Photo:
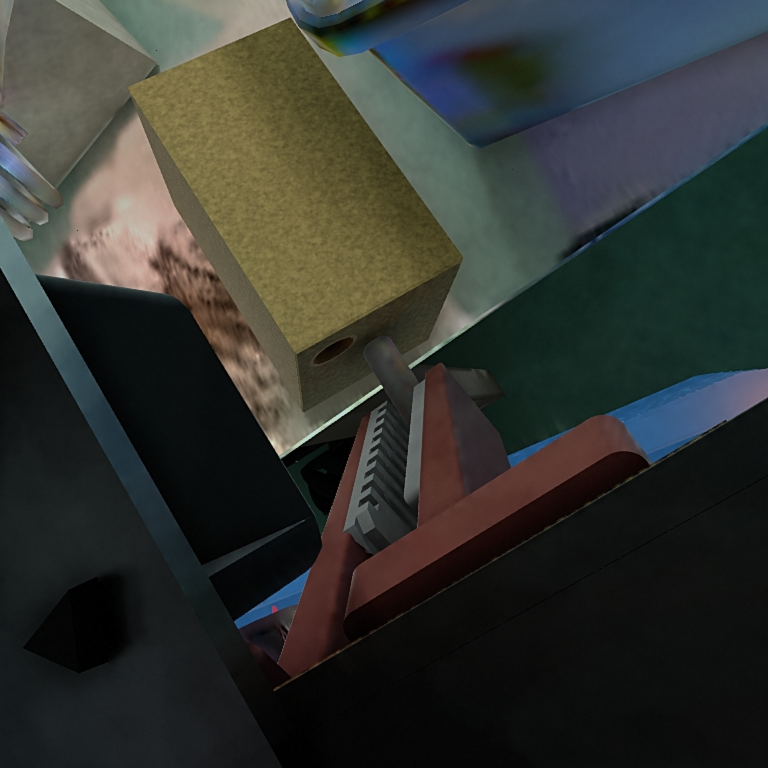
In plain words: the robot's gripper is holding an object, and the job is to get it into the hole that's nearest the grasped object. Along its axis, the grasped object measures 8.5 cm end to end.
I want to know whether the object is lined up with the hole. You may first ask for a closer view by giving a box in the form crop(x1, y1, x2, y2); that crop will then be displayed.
crop(270, 250, 470, 450)
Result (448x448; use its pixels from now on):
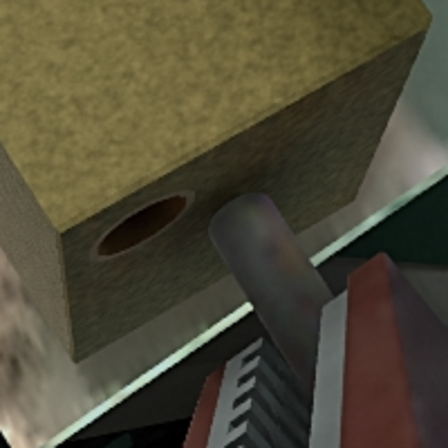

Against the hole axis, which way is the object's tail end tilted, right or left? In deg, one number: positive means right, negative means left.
1

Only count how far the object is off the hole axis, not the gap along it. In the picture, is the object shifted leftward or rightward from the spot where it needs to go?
It's shifted rightward.

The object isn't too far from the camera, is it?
Yes, it is.
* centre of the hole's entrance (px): (142,225)
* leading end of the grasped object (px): (230,204)
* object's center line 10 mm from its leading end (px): (292,295)
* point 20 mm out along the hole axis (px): (270,423)
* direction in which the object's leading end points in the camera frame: [-0.55, -0.81, 0.19]

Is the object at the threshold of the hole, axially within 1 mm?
yes
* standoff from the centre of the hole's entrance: 1 mm
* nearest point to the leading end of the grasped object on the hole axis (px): (146,233)
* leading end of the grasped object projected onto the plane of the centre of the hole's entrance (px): (225,197)
